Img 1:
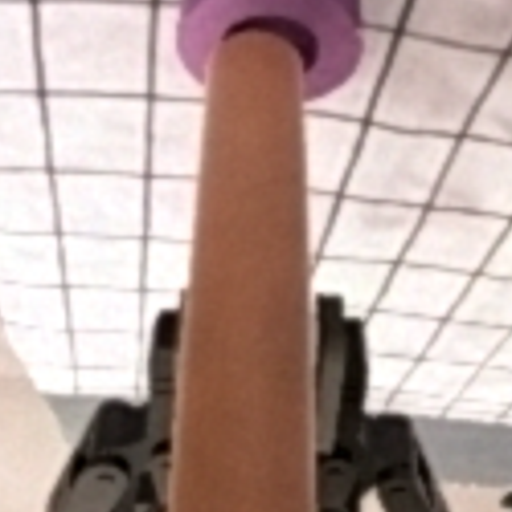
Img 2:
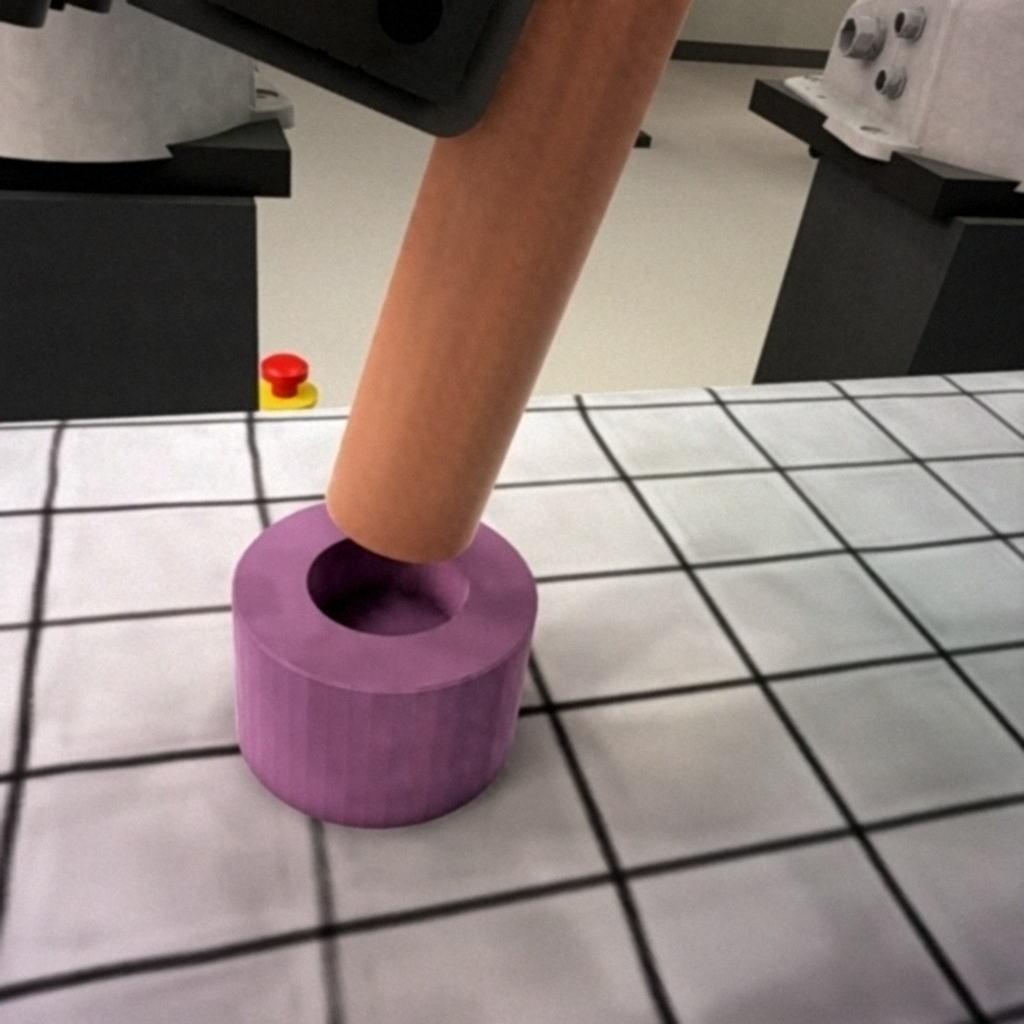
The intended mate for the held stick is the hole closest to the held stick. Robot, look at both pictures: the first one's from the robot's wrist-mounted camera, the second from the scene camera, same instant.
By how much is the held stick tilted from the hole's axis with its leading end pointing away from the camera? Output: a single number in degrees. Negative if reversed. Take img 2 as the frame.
-4
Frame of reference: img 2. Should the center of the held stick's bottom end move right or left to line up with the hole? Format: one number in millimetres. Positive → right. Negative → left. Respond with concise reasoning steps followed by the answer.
Leading end at (397, 521), hole at (388, 580)
Gap along the axis ≈ 9.6 mm
Pushed straight in, it lands at (394, 565)
Its miss has a component of 4.3 px right
Scale that way ≈ 5.79 px/mm
Offset = 4.3 / 5.79 = 0.7 mm
Answer: -0.7
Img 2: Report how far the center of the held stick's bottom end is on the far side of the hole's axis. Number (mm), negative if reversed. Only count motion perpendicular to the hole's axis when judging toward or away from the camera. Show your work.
Img 2: leading end at (397, 521), hole at (388, 580)
Img 1: leading end at (254, 67), hole at (269, 49)
Let g be the gap along the axis, d the offset away from img 2's camera, and s the offset to the right in img 2
s ≈ 0.7 mm
In img 2 it looks 10.1 mm out along the axis: 0.77 g + 0.63 d = 10.1
In img 1 it looks -3.8 mm across the axis (right is positive): -0.94 d + 0.34 s = -3.8
Solving: g = 9.6 mm, d = 4.3 mm
Answer: 4.3
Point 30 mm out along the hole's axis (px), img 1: (266, 126)
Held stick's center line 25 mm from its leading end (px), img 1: (252, 117)
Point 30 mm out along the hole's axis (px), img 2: (400, 431)
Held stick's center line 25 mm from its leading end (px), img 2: (442, 393)
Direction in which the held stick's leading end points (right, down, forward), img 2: [-0.34, 0.81, 0.47]
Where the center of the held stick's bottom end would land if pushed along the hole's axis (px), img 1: (255, 43)
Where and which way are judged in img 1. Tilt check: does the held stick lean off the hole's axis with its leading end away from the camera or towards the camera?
Away
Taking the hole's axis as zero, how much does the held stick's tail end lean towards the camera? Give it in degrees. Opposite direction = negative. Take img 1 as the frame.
13
